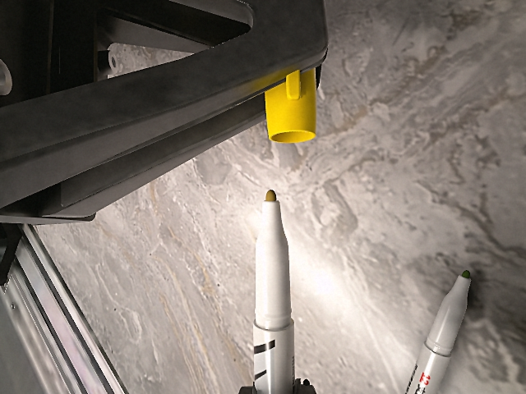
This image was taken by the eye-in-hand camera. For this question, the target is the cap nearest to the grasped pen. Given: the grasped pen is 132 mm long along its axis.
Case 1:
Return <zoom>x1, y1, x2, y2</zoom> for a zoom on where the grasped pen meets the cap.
<zoom>110, 40, 380, 310</zoom>
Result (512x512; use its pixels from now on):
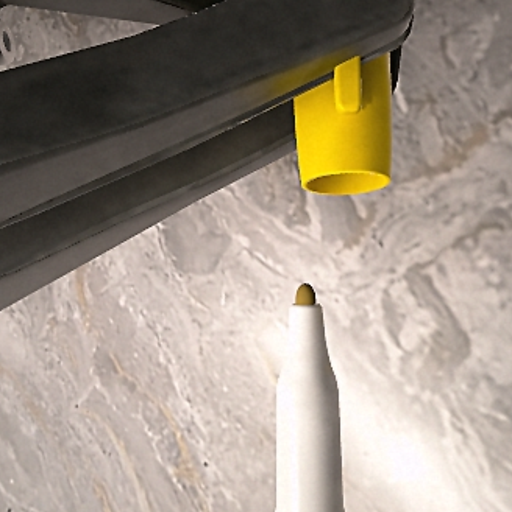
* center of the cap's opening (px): (346, 184)
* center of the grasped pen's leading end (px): (305, 282)
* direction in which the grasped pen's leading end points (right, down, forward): [-0.02, -1.00, -0.10]
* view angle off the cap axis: 74.9 deg
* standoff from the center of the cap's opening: 1.16 cm
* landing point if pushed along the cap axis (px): (301, 192)
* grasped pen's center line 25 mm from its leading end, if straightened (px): (313, 488)
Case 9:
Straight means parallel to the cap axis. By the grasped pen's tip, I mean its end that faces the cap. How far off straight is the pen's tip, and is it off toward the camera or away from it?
11.3°, toward the camera
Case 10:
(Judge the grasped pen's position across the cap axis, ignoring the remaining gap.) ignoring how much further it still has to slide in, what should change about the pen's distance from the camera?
make it closer
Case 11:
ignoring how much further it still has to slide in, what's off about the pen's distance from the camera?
it's too far
